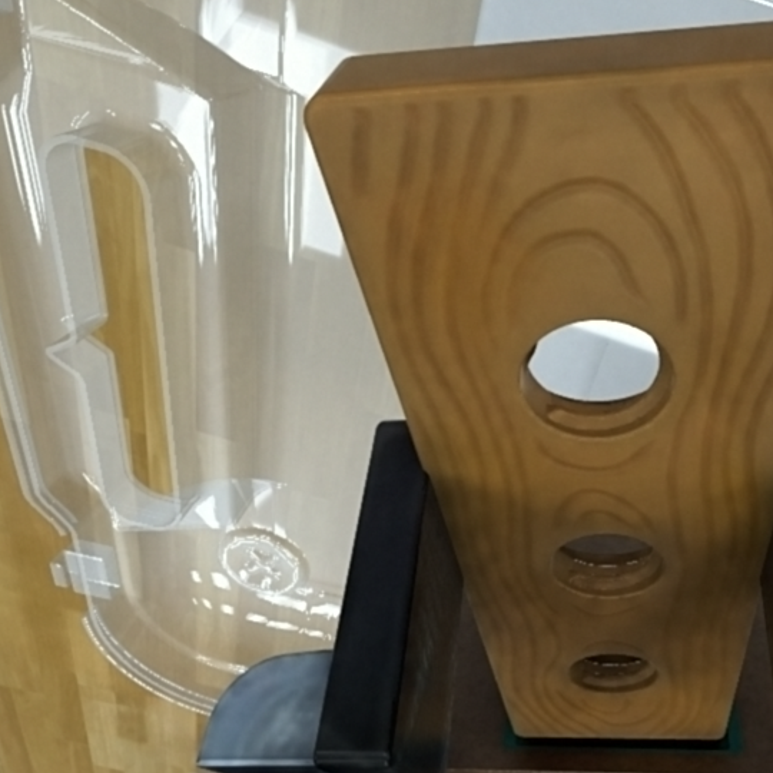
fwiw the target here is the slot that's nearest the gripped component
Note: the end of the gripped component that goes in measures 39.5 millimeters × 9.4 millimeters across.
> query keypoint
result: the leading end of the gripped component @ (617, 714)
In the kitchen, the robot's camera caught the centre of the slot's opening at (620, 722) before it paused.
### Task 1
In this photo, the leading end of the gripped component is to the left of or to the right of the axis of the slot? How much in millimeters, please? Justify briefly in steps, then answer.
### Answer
Leading end at (617, 714), slot at (620, 722)
Gap along the axis ≈ 2.2 mm
Pushed straight in, it lands at (618, 721)
Its miss has a component of 2.6 px to the left
Scale that way ≈ 5.12 px/mm
Offset = 2.6 / 5.12 = 0.5 mm
So: left, 0.5 mm
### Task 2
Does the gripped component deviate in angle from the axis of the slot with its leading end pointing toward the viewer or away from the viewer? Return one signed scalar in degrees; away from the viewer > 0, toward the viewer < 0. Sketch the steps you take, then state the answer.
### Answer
Leading end at (617, 714)
50 mm back along its center line: (609, 571)
If it were straight, that would be at (608, 521)
The difference has a component of 45.6 px toward the viewer
At about 4.81 px/mm, that's 45.6 / 4.81 = 9.5 mm
Its rear end leans asin(9.5 / 50) = 11° that way, so its leading end points away from the viewer
So: 11
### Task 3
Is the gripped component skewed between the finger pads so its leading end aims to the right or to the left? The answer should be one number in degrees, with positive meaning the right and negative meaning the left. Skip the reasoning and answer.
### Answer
1
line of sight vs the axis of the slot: 32 degrees
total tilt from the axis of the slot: 11 degrees
